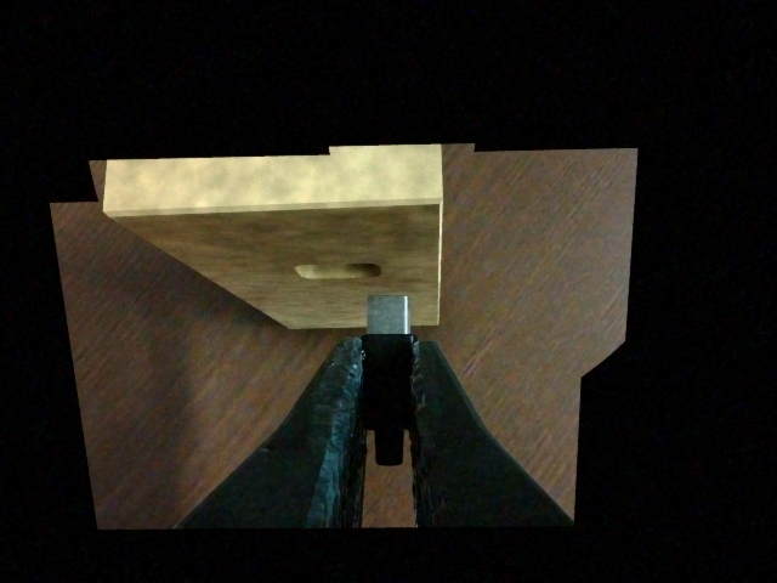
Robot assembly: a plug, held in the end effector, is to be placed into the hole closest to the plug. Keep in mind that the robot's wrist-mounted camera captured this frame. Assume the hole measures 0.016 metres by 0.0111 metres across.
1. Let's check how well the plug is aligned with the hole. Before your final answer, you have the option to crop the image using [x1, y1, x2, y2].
[220, 190, 520, 490]
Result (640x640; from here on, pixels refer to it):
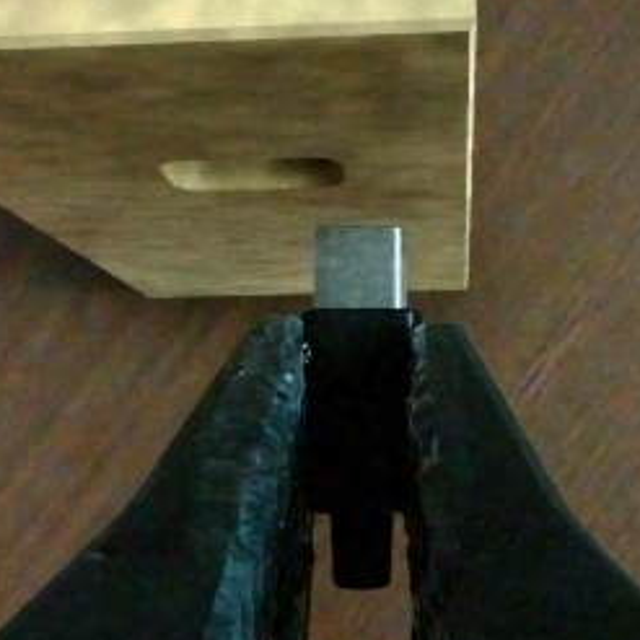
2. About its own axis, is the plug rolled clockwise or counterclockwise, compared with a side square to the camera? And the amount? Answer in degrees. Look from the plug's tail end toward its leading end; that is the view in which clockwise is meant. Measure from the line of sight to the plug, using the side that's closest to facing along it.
Clockwise, 3°
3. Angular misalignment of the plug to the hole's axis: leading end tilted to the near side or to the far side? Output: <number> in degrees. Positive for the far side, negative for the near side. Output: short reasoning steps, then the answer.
If it were straight, the plug would be seen about 79° from end-on
It's seen about 83° from end-on
Its tail end leans 83 - 79 = 4° to the far side, so its leading end points to the near side
Final answer: -4
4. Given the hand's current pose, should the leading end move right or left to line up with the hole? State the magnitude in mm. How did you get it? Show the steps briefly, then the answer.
Leading end at (360, 226), hole at (255, 174)
Gap along the axis ≈ 4.3 mm
Pushed straight in, it lands at (359, 179)
Its miss has a component of 104.3 px right
Scale that way ≈ 11.15 px/mm
Offset = 104.3 / 11.15 = 9.4 mm
Final answer: Left, 9.4 mm
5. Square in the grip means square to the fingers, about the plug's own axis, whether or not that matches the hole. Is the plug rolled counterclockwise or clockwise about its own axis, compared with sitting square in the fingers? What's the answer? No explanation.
Clockwise
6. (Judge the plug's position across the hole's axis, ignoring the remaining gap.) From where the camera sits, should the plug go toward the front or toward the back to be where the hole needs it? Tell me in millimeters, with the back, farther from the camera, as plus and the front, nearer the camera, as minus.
-2.2 mm
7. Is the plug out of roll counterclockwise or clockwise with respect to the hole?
Clockwise
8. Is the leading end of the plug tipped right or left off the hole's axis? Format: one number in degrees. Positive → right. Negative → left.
0
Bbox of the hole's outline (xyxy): [159, 157, 346, 190]
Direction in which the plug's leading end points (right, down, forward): [-0.01, -0.99, 0.13]
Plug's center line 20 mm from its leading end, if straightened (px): (363, 452)
